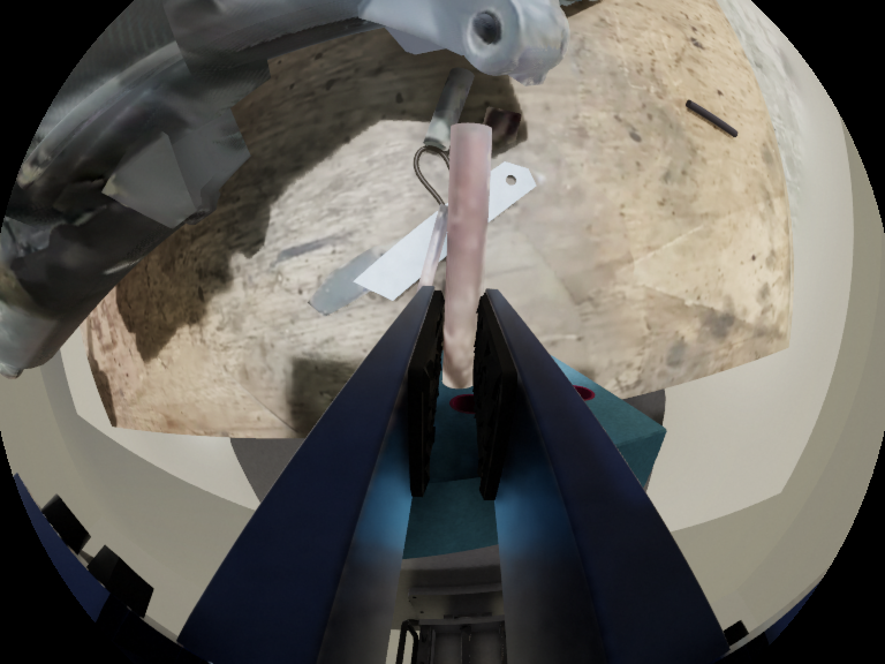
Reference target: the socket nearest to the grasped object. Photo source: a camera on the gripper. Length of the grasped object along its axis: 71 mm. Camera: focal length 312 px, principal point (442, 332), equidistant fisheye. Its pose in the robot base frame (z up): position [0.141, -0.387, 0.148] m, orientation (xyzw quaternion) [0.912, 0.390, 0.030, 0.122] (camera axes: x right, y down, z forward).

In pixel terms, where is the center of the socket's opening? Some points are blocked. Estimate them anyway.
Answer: (472, 403)
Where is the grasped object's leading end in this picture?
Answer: (459, 380)
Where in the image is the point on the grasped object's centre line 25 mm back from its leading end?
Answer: (464, 301)
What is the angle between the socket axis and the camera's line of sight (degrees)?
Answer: 63 degrees
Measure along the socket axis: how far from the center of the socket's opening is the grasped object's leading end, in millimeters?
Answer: 5.8 mm
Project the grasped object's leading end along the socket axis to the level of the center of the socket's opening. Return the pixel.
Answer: (458, 397)
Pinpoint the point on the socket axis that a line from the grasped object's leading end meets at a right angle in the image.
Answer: (474, 386)
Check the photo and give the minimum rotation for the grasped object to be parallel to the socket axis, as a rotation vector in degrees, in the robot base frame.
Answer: [-6, -6, -1]
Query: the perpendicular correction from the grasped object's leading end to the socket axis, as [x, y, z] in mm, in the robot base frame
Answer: [3.1, 2.9, 3.6]
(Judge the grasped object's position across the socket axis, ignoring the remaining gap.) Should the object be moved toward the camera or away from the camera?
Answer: toward the camera
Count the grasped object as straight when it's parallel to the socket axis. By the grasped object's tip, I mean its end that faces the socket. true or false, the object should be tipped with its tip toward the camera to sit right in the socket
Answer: true
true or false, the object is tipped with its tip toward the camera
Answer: false
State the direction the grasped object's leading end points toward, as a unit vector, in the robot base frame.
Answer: [0.69, -0.71, -0.15]
